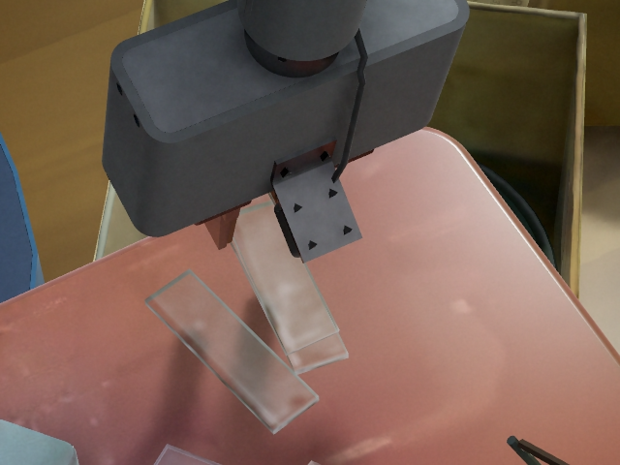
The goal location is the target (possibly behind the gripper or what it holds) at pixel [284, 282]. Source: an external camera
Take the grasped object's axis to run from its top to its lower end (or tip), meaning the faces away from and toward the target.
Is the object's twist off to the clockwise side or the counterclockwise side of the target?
counterclockwise
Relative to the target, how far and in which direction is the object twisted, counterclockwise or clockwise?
It's twisted 7° counterclockwise.
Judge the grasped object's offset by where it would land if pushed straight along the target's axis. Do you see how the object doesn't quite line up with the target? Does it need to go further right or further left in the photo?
It needs to go further right.
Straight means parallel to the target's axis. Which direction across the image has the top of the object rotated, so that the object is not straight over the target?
Right
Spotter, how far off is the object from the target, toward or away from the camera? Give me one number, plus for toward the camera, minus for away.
-3.3 mm
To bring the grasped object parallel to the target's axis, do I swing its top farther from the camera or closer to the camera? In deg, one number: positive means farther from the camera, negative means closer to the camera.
19
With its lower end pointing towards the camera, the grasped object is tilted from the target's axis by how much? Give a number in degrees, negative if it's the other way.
-19
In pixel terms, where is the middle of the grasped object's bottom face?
(265, 251)
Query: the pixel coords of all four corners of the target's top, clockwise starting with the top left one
(223, 215), (275, 198), (349, 353), (294, 372)
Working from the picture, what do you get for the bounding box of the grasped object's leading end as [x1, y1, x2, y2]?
[194, 149, 338, 356]
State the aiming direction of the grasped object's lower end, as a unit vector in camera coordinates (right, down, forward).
[-0.18, 0.31, 0.93]
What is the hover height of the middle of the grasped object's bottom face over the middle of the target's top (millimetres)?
20.2 mm
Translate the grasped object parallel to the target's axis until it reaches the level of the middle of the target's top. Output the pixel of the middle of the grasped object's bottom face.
(267, 277)
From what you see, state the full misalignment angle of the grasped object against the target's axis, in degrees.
22°
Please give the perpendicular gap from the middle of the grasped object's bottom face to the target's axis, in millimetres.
8.0 mm
